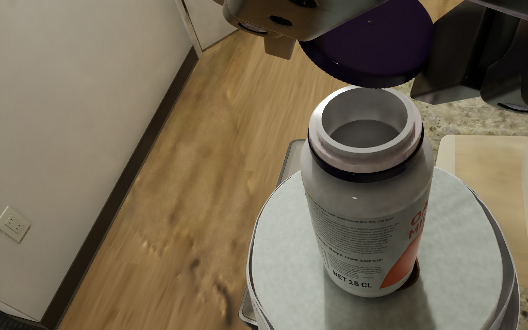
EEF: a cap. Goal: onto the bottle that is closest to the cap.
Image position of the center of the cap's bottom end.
(362, 33)

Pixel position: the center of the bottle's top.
(363, 115)

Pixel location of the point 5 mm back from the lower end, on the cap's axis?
(368, 19)

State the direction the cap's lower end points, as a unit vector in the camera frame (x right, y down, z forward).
[-0.14, 0.46, 0.88]

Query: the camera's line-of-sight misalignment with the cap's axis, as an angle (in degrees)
49

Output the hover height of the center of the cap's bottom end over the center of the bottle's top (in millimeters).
32.7

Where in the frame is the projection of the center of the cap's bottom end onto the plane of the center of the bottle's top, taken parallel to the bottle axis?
(364, 115)

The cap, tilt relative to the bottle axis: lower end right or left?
Left

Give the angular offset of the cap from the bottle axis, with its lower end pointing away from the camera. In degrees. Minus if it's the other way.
8

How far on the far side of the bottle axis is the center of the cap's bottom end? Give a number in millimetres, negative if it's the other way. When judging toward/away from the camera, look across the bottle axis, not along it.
-0.1

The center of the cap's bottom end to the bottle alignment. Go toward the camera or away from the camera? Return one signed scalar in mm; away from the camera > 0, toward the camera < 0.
0.1
